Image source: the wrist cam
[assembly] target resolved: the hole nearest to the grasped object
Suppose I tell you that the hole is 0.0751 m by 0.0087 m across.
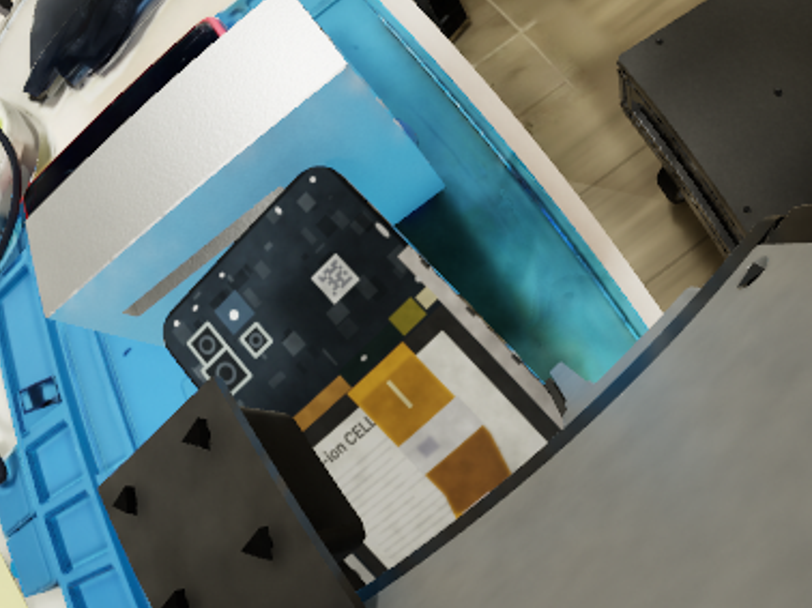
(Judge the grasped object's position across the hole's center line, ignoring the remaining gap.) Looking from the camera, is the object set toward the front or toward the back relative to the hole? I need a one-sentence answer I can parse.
It is set toward the front.
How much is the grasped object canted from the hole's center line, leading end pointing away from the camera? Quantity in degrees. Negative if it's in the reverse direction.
-9.7
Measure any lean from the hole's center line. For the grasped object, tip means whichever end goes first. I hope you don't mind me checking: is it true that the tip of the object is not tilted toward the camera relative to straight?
No
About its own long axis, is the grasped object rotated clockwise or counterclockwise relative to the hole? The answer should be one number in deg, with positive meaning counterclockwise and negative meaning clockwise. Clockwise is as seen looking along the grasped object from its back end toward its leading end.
-0.1
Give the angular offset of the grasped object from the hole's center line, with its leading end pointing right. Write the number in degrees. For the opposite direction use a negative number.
-15.1
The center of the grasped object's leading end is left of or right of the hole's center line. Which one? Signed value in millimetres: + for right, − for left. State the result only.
+11
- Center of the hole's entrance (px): (202,256)
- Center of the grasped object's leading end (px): (235,247)
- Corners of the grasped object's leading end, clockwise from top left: (308,163), (316,168), (172,321), (159,321)
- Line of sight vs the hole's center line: 57.4 degrees
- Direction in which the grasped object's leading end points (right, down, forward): [-0.65, -0.69, 0.31]
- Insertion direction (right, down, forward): [-0.42, -0.75, 0.51]
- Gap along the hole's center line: 18 mm
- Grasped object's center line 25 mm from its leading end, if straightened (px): (268,317)
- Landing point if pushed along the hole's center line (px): (215,203)
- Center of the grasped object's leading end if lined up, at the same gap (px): (220,298)
